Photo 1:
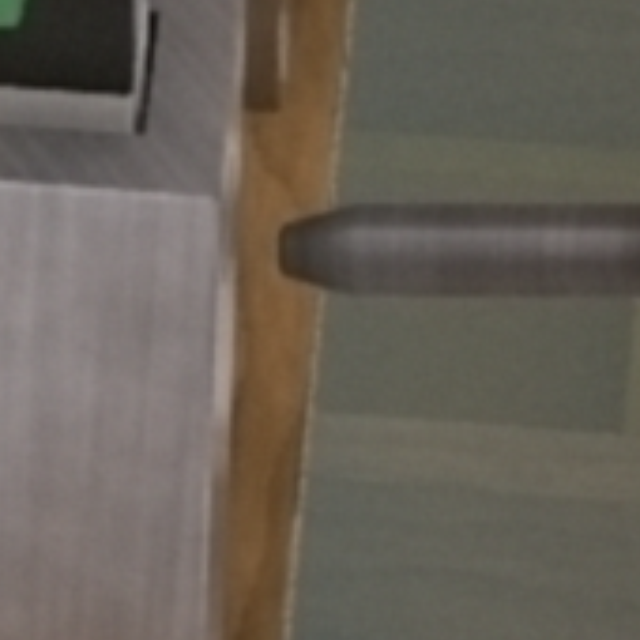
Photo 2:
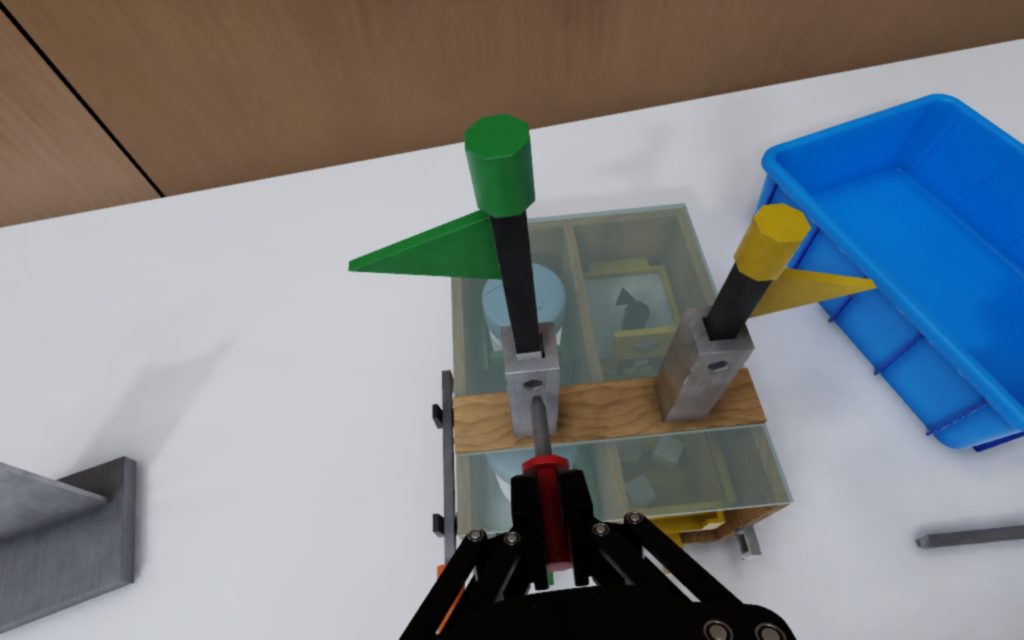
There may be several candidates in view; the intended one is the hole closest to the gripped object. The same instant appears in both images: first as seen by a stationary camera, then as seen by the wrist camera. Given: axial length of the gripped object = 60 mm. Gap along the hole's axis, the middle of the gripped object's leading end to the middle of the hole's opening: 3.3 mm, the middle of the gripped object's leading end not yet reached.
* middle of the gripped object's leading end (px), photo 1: [279, 250]
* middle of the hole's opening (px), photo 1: [227, 212]
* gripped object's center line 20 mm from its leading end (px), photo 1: [604, 250]
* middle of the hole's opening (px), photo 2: [533, 385]
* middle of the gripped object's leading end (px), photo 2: [536, 397]
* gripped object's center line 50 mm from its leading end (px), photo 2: [553, 533]
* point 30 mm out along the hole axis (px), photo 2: [542, 464]
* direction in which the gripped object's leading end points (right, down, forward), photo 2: [-0.08, -0.77, 0.63]
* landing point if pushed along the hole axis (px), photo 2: [535, 389]
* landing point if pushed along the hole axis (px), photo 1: [227, 246]
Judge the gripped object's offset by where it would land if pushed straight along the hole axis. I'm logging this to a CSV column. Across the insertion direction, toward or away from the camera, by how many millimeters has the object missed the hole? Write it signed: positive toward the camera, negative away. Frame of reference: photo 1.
-3.6
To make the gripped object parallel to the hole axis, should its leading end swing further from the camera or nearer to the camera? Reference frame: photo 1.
nearer
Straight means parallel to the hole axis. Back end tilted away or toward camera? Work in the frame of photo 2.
toward
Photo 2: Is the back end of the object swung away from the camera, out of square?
No
